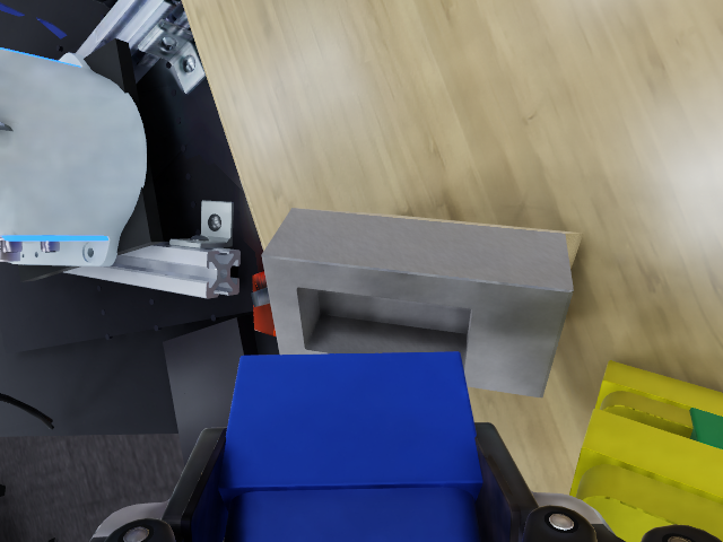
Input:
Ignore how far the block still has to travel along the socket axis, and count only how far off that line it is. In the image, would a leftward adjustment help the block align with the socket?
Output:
No
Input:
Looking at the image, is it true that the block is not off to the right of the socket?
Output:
Yes
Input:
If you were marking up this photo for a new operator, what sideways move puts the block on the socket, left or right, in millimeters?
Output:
Right, 5 mm
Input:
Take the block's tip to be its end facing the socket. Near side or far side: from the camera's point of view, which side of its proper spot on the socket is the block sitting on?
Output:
Near side
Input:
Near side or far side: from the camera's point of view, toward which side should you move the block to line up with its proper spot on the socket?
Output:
Far side
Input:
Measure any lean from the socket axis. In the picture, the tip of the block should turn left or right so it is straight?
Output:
right
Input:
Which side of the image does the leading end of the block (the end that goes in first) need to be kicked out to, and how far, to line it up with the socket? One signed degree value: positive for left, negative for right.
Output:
-15°
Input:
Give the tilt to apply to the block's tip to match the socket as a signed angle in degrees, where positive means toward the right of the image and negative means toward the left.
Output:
+15°
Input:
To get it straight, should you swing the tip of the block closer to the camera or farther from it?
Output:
farther
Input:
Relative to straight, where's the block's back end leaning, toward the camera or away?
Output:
It's leaning away from the camera.
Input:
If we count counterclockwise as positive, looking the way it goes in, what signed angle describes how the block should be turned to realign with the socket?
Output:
2°
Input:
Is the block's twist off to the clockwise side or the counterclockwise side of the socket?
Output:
clockwise
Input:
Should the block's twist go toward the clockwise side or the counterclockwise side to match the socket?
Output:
counterclockwise
